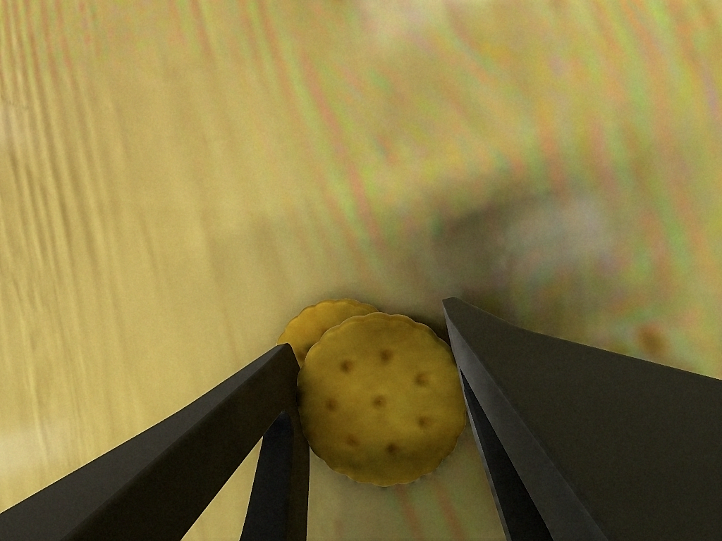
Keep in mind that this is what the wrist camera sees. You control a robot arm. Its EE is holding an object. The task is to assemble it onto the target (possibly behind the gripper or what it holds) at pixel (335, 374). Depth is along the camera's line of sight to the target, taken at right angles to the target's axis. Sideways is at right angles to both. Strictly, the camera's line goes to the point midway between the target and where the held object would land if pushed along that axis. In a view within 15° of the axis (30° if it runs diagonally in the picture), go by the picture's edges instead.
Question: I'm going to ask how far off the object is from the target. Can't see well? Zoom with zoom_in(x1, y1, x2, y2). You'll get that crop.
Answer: zoom_in(150, 141, 550, 541)
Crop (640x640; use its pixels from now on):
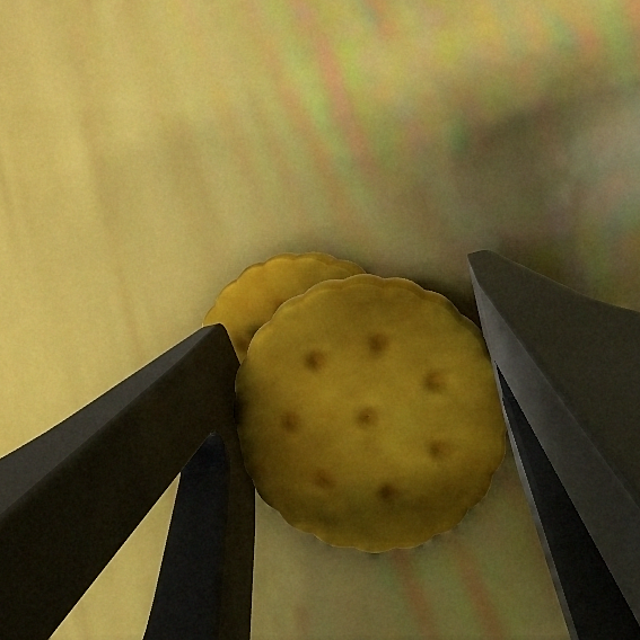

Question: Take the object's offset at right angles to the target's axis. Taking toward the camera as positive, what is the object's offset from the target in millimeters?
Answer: 9 mm

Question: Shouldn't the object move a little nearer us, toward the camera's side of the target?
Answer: No

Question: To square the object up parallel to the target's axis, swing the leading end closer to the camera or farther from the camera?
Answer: Closer

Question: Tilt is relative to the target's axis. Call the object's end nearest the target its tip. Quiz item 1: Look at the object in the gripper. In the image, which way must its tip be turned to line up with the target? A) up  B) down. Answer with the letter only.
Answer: B
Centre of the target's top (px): [296, 373]
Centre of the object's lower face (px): [370, 404]
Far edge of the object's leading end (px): [259, 471]
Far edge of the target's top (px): [204, 427]
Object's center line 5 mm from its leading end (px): [368, 416]
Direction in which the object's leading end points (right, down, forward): [0.09, -0.03, 1.00]
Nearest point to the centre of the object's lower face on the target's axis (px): [282, 379]
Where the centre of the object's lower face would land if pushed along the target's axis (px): [380, 397]
